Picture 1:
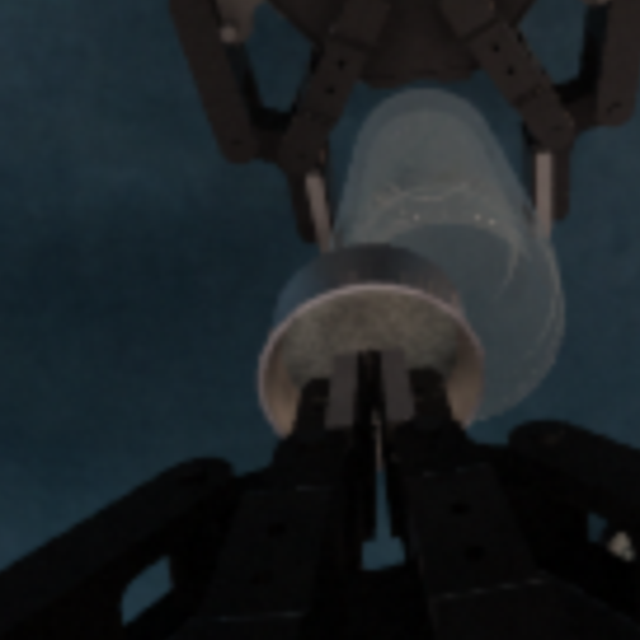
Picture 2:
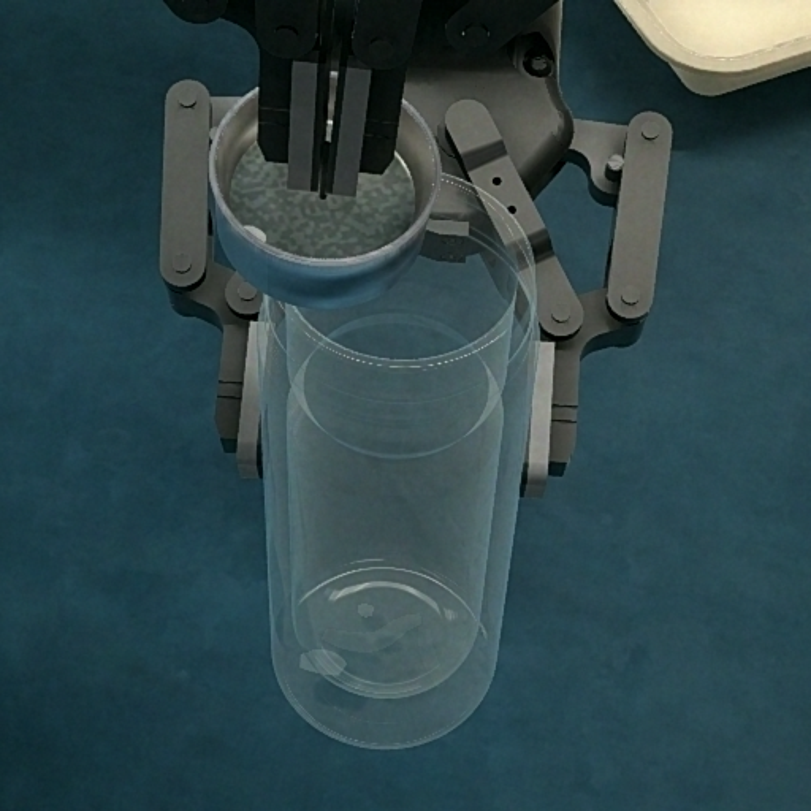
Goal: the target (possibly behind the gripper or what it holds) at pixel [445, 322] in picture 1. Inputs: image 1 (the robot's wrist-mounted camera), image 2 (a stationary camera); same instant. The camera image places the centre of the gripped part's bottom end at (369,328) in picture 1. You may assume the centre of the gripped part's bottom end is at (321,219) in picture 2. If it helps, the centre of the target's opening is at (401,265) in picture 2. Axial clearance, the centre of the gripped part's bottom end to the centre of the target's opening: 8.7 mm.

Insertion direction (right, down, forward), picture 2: [-0.03, 0.60, 0.80]

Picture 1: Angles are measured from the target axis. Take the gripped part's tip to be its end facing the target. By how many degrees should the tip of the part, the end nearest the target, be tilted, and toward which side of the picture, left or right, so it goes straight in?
4° to the right

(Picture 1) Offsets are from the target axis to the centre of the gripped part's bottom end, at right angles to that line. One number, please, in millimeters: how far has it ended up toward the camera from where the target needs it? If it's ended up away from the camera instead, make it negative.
+3.0 mm

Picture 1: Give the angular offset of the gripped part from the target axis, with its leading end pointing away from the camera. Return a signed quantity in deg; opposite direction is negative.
-9

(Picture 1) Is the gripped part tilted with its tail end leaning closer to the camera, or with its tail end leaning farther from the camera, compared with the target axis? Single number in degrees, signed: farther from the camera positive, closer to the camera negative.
9
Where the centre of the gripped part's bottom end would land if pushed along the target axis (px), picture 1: (370,313)
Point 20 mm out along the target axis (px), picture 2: (404,206)
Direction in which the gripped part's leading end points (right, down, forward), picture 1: [-0.06, -0.39, 0.92]
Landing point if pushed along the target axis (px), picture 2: (321,244)
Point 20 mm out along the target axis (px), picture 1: (450,359)
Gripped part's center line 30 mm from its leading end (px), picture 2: (327,143)
